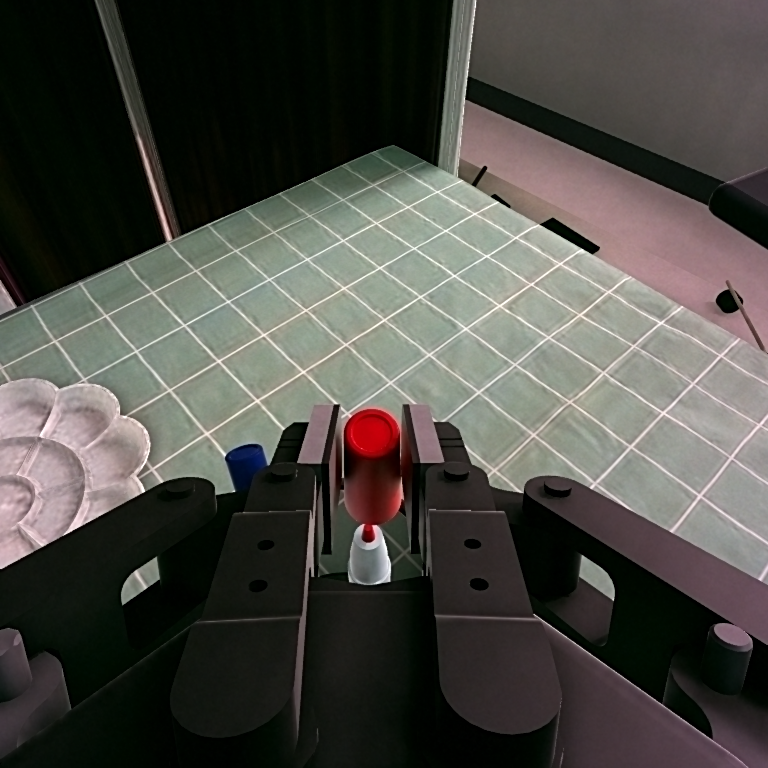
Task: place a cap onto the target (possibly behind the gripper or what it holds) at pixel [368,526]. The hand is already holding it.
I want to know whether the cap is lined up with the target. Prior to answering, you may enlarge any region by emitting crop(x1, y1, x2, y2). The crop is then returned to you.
crop(290, 420, 450, 580)
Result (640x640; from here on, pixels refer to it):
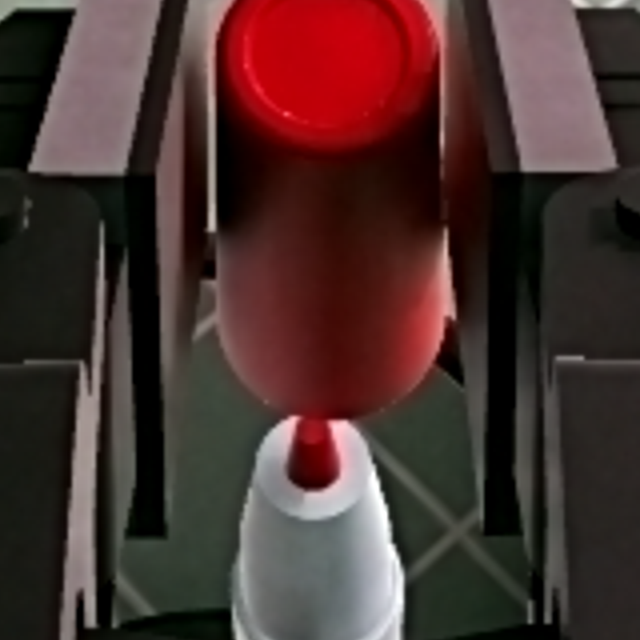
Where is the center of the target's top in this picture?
(313, 427)
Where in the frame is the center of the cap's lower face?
(331, 310)
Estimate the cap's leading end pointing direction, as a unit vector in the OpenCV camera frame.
[-0.01, 0.51, 0.86]
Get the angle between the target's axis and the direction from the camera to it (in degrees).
26.8
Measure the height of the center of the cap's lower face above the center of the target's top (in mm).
26.9
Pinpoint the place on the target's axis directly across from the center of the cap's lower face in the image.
(309, 263)
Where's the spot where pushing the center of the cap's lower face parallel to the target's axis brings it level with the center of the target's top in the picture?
(333, 471)
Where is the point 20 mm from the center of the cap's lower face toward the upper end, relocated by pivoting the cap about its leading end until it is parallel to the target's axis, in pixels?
(329, 164)
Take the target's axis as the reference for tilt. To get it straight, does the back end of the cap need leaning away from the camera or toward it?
Away from the camera
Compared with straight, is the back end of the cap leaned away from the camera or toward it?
Toward the camera
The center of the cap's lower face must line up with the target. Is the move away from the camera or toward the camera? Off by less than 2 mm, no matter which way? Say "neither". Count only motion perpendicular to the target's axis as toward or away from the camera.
away
